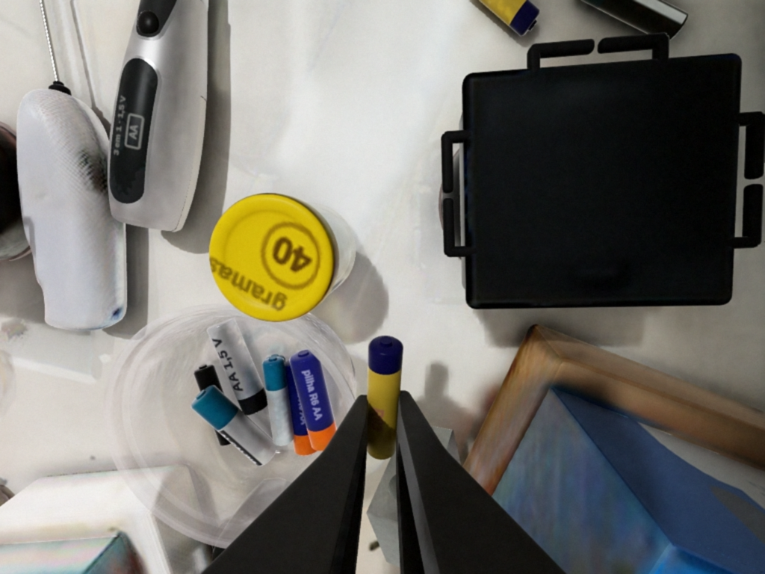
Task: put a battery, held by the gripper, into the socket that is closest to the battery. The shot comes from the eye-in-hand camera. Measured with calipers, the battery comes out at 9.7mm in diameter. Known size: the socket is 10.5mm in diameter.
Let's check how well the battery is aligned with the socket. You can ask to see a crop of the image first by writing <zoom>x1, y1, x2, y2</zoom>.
<zoom>270, 350, 480, 560</zoom>
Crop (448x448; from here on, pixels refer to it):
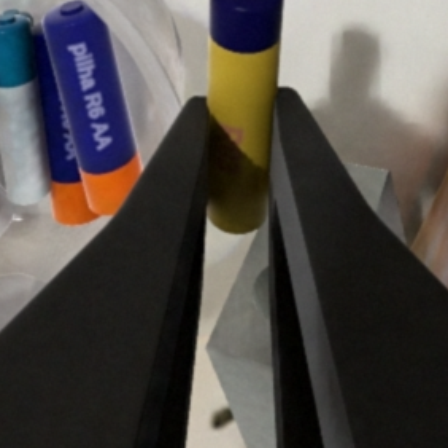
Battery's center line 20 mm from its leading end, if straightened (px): (204, 113)
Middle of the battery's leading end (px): (237, 209)
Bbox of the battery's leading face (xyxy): [205, 183, 269, 238]
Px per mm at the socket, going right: 6.2

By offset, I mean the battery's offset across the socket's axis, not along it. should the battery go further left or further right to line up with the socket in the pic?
further right

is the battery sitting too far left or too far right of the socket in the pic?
too far left

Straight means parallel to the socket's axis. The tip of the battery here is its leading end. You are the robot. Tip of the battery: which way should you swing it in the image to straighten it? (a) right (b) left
a

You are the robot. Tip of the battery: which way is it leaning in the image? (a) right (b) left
b
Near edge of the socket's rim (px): (293, 319)
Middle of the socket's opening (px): (283, 289)
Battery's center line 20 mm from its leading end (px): (241, 109)
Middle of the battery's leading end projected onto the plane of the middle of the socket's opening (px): (265, 292)
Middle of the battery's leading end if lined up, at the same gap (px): (256, 206)
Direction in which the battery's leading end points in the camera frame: [-0.03, 0.90, 0.43]
